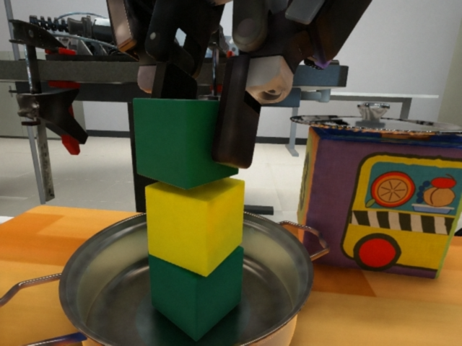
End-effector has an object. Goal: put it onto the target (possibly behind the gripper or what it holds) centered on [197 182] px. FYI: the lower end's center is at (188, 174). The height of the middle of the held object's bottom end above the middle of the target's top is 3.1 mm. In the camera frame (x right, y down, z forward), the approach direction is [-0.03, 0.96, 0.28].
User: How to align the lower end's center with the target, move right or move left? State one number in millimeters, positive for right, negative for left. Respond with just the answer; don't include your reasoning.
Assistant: +3

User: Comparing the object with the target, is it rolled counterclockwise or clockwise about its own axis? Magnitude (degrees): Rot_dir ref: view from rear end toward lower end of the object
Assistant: Clockwise, 10°

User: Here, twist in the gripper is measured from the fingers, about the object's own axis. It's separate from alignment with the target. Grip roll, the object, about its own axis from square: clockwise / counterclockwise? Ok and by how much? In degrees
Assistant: Clockwise, 11°
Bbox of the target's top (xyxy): [143, 169, 246, 202]
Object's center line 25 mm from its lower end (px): (188, 110)
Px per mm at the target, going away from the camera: 0.8
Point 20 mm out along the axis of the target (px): (197, 133)
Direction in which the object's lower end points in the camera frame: [-0.03, 0.96, 0.26]
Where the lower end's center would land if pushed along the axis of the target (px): (189, 181)
